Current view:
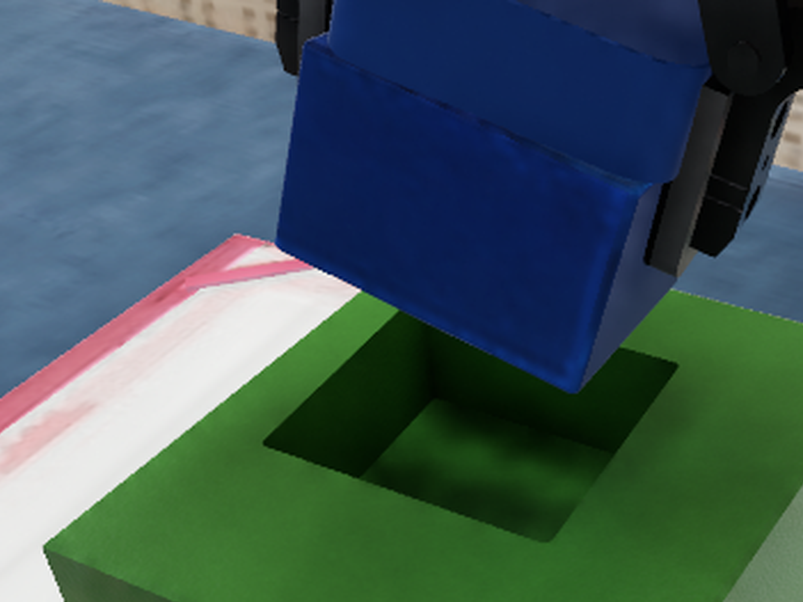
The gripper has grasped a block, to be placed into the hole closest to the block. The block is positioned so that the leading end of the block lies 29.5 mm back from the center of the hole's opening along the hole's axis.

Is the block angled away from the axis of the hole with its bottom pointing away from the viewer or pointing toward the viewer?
toward

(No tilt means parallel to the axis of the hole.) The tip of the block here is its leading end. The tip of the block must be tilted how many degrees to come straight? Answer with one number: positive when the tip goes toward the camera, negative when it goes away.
-2°

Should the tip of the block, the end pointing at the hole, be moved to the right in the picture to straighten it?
Yes

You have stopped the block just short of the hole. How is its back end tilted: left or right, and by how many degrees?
Right, 18°

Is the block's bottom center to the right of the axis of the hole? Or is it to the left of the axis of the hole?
right

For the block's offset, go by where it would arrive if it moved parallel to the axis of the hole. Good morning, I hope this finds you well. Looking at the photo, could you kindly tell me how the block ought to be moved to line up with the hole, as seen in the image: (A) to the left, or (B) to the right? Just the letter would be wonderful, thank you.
A

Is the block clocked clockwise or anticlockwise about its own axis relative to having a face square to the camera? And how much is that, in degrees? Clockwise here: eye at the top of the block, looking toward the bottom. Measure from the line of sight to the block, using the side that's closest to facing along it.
clockwise, 22°

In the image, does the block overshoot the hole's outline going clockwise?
No.

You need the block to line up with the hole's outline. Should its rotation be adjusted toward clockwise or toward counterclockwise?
It should be adjusted toward clockwise.

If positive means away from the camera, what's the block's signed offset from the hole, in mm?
+2.2 mm

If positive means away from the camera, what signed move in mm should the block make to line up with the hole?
-2.2 mm

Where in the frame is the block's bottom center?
(487, 268)

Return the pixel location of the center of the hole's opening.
(476, 402)

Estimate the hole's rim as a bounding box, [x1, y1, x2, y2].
[244, 290, 696, 544]

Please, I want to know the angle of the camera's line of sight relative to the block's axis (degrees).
64°

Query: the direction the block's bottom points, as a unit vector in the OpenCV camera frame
[-0.27, 0.76, 0.58]

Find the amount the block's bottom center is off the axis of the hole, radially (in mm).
5.4 mm
